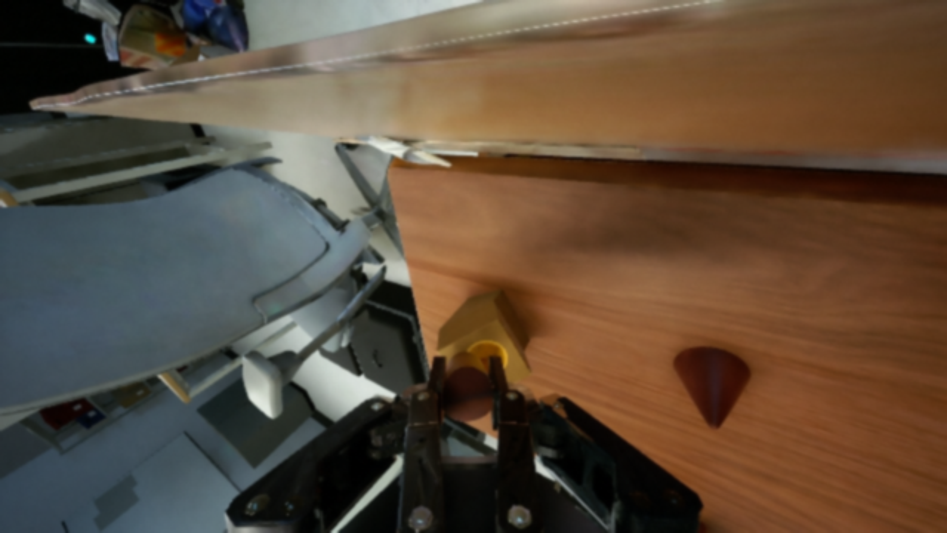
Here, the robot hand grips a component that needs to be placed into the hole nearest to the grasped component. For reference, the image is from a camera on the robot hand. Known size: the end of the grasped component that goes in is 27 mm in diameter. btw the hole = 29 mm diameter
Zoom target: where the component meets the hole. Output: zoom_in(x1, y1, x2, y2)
zoom_in(330, 280, 560, 510)
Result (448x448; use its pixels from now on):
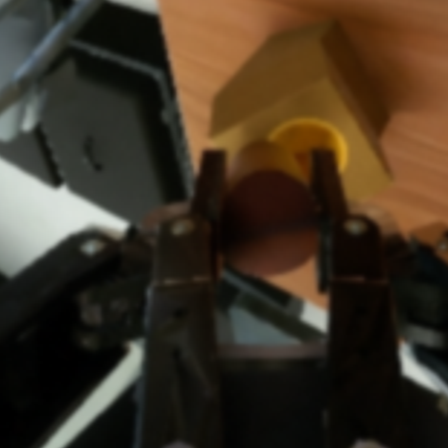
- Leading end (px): (263, 177)
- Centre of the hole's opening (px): (304, 155)
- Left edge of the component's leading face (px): (227, 181)
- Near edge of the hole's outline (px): (301, 122)
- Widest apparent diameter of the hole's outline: 76 px
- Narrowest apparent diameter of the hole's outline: 64 px
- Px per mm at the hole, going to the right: 2.6
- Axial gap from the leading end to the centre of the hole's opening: 7 mm
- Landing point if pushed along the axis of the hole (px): (263, 165)
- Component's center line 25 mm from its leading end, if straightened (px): (265, 225)
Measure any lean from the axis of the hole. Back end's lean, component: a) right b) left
a
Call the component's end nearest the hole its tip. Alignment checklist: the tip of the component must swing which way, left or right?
right
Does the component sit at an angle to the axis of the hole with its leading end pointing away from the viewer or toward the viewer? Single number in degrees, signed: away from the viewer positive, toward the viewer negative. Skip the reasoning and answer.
27
